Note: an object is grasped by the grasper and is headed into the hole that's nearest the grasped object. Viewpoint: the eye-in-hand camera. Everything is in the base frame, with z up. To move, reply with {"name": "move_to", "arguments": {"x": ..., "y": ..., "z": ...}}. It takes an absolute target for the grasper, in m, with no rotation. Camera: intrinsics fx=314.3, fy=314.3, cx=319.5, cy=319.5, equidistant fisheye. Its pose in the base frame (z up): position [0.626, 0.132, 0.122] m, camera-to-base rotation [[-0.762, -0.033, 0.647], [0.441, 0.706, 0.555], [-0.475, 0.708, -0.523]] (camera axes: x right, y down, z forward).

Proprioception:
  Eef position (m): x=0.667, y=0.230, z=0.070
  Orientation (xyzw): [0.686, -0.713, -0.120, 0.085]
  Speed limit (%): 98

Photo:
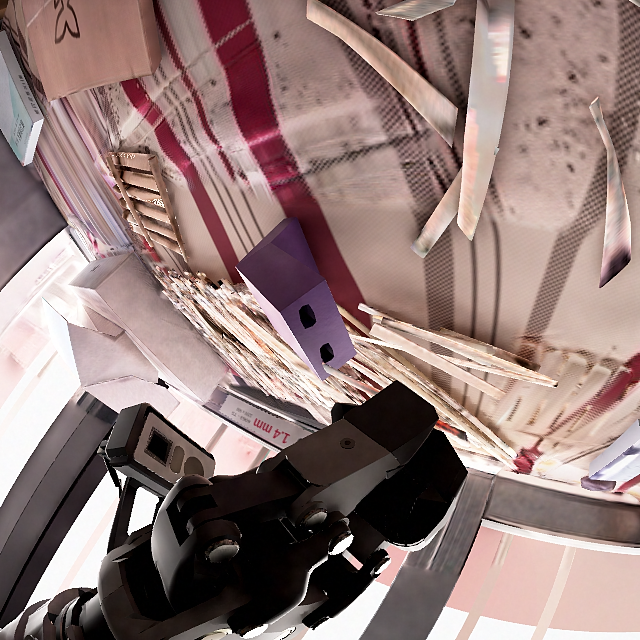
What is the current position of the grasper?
x=0.667, y=0.230, z=0.070

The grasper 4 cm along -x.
{"name": "move_to", "arguments": {"x": 0.627, "y": 0.230, "z": 0.070}}
